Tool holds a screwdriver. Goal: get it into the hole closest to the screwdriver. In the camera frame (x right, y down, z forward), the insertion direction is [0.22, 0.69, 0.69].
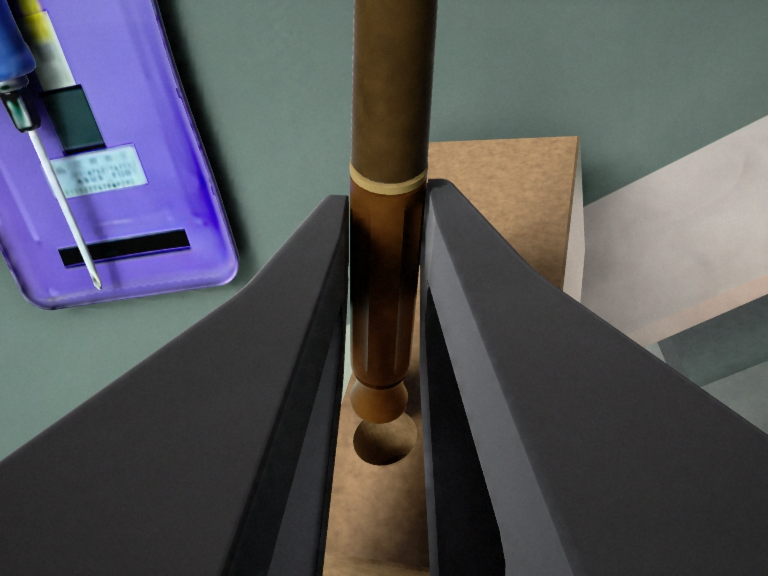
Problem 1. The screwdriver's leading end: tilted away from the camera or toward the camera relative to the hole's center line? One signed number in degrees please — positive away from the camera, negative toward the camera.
5

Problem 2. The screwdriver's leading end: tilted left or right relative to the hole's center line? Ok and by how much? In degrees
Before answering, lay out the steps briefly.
Leading end at (378, 401)
50 mm back along its center line: (389, 151)
If it were straight, that would be at (285, 159)
The difference has a component of 98.2 px right
At about 8.34 px/mm, that's 98.2 / 8.34 = 11.8 mm
Its rear end leans asin(11.8 / 50) = 14° that way, so its leading end points left
Answer: 14 degrees left

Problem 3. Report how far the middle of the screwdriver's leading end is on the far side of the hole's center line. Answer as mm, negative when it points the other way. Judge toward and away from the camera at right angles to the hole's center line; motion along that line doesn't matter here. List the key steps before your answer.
Leading end at (378, 401), hole at (384, 436)
Gap along the axis ≈ 5.7 mm
Pushed straight in, it lands at (386, 421)
Its miss has a component of 14.0 px away from the camera
Scale that way ≈ 4.81 px/mm
Offset = 14.0 / 4.81 = 2.9 mm
Answer: 2.9
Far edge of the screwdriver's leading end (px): (370, 379)
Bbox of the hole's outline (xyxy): [353, 409, 416, 465]
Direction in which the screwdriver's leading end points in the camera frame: [-0.03, 0.70, 0.71]
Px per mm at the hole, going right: 5.9
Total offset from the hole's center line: 3.1 mm
